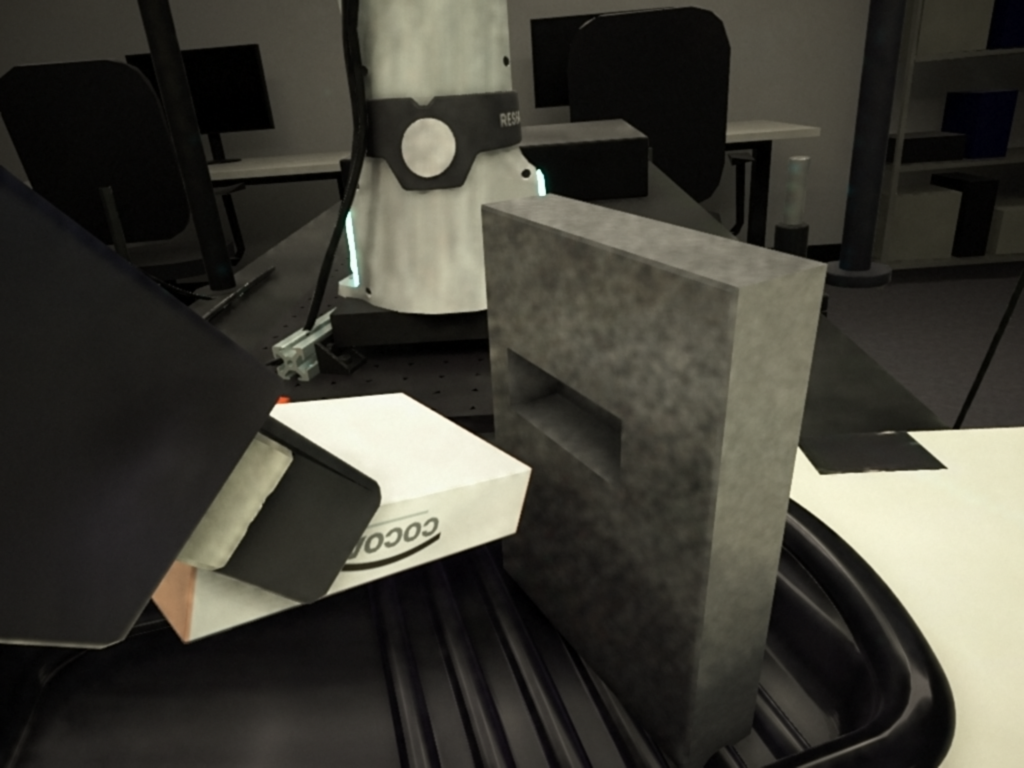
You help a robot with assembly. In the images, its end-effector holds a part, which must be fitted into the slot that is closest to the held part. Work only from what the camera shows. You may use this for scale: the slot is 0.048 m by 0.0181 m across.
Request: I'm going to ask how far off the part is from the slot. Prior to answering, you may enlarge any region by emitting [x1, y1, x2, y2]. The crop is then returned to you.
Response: [230, 230, 710, 710]
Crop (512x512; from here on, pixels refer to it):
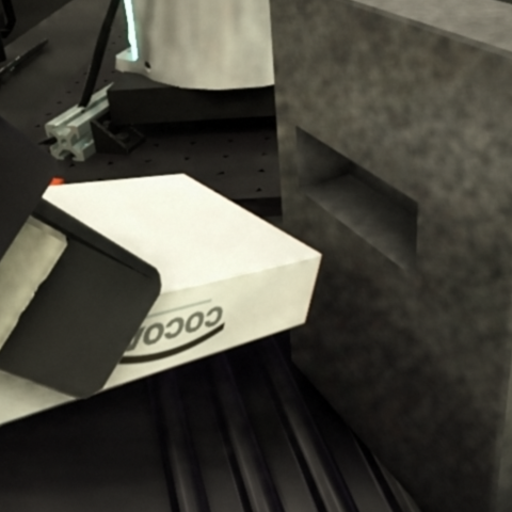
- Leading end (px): (240, 243)
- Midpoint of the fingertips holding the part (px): (46, 280)
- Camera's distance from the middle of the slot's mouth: 16.6 cm
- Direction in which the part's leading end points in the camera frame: [0.67, -0.06, 0.74]
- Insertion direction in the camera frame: [0.86, -0.26, 0.44]
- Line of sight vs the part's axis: 48°
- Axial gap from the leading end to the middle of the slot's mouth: 24.7 mm
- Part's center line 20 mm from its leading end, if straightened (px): (156, 271)
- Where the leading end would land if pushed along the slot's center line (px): (332, 212)
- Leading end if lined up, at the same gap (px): (253, 226)

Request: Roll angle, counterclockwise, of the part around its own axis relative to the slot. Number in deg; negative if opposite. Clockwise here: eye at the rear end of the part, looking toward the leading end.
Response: -2

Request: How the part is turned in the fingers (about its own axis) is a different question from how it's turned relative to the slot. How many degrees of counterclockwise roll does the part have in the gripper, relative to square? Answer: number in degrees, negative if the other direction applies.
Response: -6

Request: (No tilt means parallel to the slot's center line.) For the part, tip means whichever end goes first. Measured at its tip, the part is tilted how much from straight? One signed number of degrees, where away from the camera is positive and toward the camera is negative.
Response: +23°

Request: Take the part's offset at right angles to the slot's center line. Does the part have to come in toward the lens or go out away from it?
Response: in

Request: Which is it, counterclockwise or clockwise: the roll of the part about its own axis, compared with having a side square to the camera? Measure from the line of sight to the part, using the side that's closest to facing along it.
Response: Clockwise
